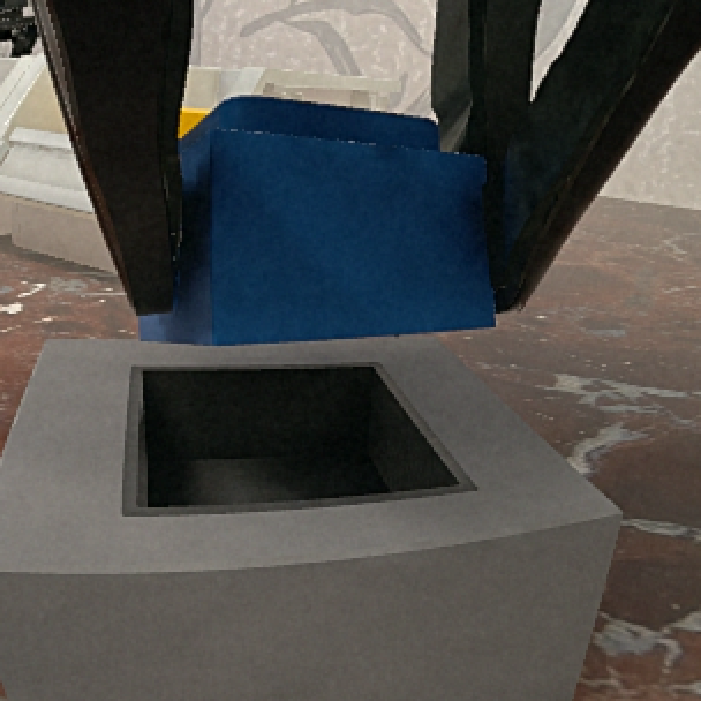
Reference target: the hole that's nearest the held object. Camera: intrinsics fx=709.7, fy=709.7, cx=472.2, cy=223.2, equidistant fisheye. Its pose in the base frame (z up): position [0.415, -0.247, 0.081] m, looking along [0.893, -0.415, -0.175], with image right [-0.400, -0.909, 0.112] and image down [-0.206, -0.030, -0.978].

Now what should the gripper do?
Swing the held object's top 6 degrees right and 19 degrees to the near side, pivoting on its leading end. Roll it 15 degrees clockwise, as seen from its top. Move the held object 3 mm left and 2 mm to the near side. Then slide it straight in.
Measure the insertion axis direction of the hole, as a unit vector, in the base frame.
[0.00, 0.00, -1.00]
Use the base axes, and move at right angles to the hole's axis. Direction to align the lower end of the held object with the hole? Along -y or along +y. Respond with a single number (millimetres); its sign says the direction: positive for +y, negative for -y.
3
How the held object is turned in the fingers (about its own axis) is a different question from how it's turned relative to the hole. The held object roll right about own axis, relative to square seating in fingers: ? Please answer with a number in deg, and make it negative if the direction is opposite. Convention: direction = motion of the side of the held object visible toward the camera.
13
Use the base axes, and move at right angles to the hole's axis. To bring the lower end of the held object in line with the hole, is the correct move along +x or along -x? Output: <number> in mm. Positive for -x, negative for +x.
1
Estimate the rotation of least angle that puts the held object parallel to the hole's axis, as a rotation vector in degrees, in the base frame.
[2, -20, 0]
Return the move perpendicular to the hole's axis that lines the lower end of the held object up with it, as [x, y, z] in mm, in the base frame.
[-1.0, 2.8, 0.0]
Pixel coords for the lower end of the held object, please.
(302, 337)
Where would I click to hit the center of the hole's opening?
(278, 424)
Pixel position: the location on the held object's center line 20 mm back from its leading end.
(296, 167)
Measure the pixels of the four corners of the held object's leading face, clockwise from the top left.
(139, 341), (354, 331), (497, 327), (214, 346)
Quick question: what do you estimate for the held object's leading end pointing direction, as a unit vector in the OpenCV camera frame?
[0.06, 0.99, -0.12]
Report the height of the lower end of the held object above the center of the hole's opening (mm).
11 mm
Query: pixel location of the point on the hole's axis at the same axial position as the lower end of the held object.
(280, 340)
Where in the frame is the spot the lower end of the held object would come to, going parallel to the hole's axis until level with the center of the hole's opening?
(299, 419)
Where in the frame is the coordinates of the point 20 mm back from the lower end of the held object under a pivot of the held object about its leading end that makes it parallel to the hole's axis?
(313, 165)
